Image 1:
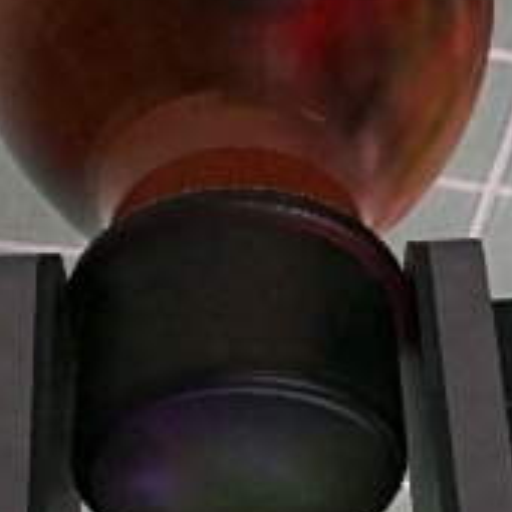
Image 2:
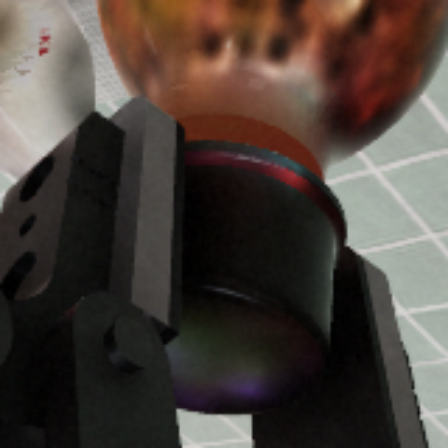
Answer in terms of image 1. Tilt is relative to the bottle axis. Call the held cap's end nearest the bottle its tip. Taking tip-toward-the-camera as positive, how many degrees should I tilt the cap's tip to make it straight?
-4.4 degrees
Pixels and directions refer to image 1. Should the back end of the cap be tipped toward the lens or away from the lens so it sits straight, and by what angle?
Toward the lens, 4.4°
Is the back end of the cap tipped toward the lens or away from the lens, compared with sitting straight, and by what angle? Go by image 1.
Away from the lens, 4.4°
